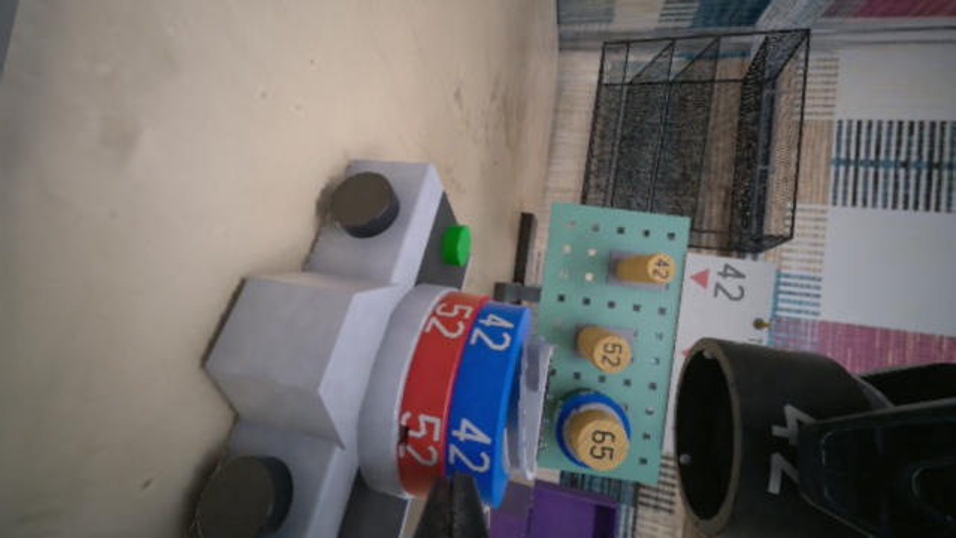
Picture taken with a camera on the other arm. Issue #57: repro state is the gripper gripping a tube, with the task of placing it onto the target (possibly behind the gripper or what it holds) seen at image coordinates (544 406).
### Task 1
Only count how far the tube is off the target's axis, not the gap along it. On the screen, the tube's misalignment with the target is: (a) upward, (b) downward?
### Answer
(a) upward
